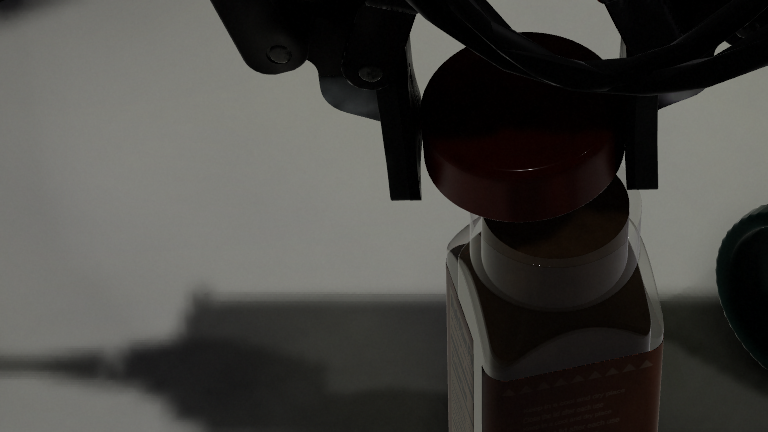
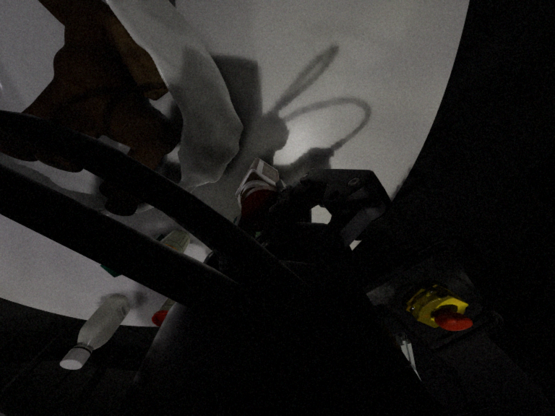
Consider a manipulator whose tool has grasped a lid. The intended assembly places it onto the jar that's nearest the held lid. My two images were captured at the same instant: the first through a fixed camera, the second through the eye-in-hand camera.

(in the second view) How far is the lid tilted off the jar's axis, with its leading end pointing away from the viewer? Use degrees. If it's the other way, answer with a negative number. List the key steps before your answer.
If it were straight, the lid would be seen about 26° from end-on
It's seen about 22° from end-on
Its rear end leans 26 - 22 = 4° toward the viewer, so its leading end points away from the viewer
=> 4

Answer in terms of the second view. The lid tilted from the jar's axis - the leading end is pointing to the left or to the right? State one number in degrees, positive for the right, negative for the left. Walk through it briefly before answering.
Leading end at (264, 206)
10 mm back along its center line: (264, 210)
If it were straight, that would be at (264, 211)
The difference has a component of 0.1 px to the right
At about 1.05 px/mm, that's 0.1 / 1.05 = 0.1 mm
Its rear end leans asin(0.1 / 10) = 1° that way, so its leading end points to the left
=> -1
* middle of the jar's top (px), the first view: (555, 203)
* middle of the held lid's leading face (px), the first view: (524, 147)
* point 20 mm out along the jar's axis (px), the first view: (556, 140)
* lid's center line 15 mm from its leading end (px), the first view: (520, 101)
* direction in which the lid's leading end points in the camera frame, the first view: [0.09, 0.65, 0.76]
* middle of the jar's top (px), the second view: (255, 201)
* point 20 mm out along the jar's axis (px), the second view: (254, 210)
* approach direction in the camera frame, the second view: [-0.04, -0.44, 0.90]
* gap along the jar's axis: 10.7 mm
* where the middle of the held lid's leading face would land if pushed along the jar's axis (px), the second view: (265, 202)
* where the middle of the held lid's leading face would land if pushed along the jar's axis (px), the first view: (524, 180)

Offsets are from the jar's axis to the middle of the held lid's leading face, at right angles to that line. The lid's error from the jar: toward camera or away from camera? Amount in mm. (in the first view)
Away from camera, 6.9 mm.

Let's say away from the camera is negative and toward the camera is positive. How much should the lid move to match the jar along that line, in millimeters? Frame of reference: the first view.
+6.9 mm
